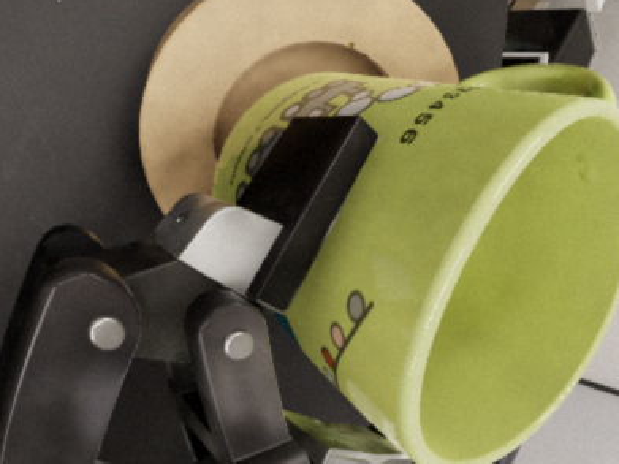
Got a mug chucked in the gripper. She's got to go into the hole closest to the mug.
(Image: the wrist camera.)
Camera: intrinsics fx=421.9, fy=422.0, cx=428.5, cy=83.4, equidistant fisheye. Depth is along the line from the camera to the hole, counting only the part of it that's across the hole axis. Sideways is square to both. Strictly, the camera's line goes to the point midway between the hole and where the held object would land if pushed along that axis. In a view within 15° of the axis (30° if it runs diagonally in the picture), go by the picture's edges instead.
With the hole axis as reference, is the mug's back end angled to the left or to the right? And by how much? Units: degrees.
right, 16°
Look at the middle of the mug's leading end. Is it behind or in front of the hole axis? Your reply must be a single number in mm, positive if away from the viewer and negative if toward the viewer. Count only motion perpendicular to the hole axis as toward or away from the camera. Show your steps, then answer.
Leading end at [325, 189], hole at [314, 143]
Gap along the axis ≈ 31.8 mm
Pushed straight in, it lands at [305, 156]
Its miss has a component of 6.4 px away from the viewer
Scale that way ≈ 2.14 px/mm
Offset = 6.4 / 2.14 = 3.0 mm
Final answer: 3.0
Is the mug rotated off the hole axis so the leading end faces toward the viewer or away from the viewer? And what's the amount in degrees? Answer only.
0°
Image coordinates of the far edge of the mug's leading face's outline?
[374, 261]
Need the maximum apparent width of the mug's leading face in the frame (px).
227 px
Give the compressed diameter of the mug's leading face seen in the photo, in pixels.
194 px
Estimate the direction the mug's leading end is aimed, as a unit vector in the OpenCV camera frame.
[-0.68, -0.08, 0.73]
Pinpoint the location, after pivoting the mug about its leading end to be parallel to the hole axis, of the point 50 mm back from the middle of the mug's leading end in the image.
[377, 273]
